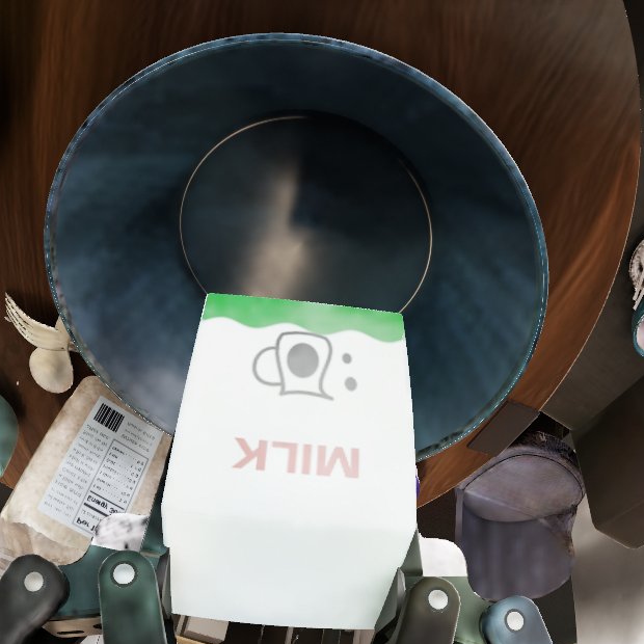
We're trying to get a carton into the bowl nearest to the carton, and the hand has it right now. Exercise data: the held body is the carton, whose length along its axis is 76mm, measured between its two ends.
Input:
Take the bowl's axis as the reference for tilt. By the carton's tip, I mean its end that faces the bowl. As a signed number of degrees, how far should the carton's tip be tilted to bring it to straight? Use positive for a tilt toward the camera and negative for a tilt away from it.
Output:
-15°
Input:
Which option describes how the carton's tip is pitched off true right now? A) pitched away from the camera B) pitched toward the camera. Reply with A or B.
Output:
B
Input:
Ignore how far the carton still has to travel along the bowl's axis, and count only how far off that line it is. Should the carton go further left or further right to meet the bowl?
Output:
left
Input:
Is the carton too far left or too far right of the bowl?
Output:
right
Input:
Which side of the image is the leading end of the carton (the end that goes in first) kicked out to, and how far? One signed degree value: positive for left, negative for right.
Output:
8°
